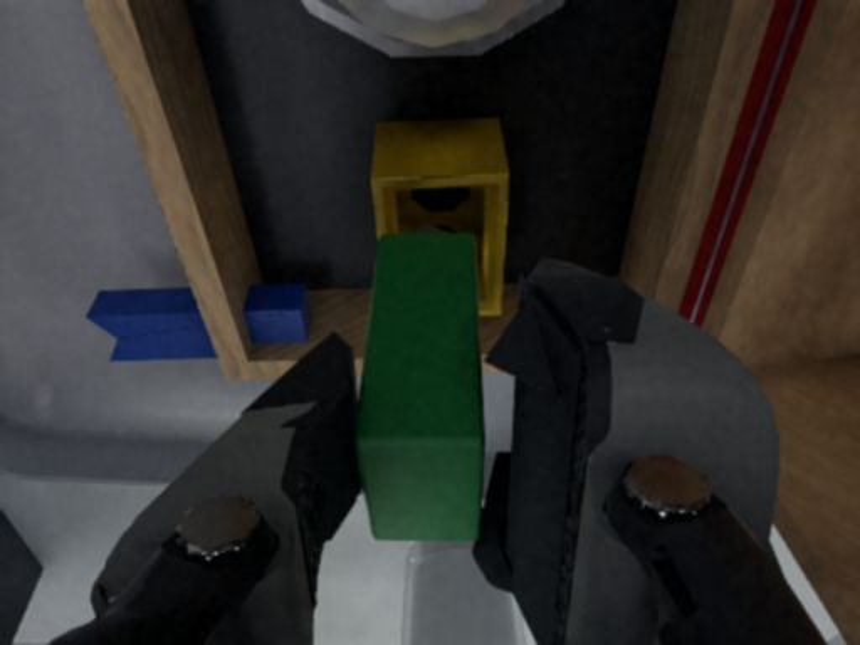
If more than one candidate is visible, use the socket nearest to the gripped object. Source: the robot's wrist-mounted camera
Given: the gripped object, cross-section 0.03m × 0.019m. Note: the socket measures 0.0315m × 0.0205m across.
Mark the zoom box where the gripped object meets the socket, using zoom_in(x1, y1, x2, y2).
zoom_in(190, 20, 710, 540)
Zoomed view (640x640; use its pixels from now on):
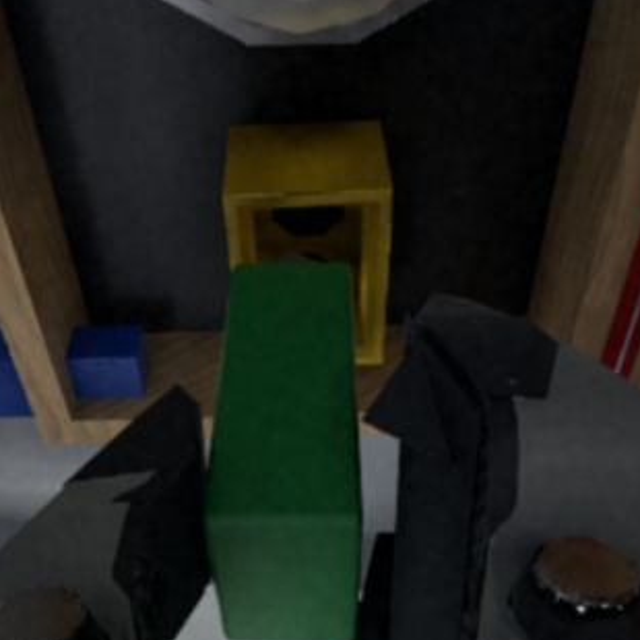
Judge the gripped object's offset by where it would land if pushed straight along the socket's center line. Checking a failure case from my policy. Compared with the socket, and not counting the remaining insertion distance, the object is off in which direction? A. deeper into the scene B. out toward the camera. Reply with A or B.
A
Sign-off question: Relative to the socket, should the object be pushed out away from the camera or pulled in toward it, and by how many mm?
In toward the camera, 2.1 mm
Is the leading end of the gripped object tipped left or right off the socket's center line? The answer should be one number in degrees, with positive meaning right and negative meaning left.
2
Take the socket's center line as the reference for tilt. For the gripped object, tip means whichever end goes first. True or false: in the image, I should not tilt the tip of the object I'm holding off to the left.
False
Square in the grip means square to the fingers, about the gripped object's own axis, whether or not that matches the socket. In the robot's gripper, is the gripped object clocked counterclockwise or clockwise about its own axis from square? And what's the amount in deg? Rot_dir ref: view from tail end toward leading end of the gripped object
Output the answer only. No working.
0 deg
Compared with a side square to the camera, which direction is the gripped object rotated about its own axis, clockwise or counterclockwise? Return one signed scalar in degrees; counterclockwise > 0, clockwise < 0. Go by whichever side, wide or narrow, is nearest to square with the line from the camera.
3
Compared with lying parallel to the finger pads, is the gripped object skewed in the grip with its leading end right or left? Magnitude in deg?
right, 1 deg
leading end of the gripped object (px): (294, 300)
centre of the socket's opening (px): (310, 288)
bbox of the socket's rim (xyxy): [238, 203, 377, 359]
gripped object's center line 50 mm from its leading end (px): (287, 543)
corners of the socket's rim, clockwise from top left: (238, 208), (377, 203), (371, 355), (253, 359)
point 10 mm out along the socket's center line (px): (311, 325)
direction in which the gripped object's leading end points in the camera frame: [0.02, -0.70, 0.71]
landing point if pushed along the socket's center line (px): (294, 297)
